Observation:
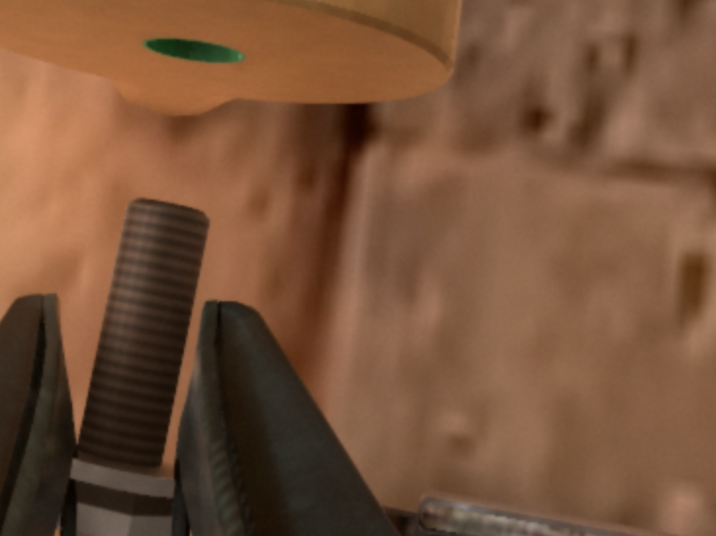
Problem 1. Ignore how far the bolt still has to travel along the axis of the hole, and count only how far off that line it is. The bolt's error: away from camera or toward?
Toward the camera.

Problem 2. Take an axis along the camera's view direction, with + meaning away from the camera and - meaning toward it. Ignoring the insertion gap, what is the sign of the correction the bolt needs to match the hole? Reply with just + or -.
+

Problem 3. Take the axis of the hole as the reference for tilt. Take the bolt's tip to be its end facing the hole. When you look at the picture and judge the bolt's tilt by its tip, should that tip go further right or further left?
The tip should go further left.

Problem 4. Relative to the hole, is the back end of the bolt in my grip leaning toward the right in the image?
No
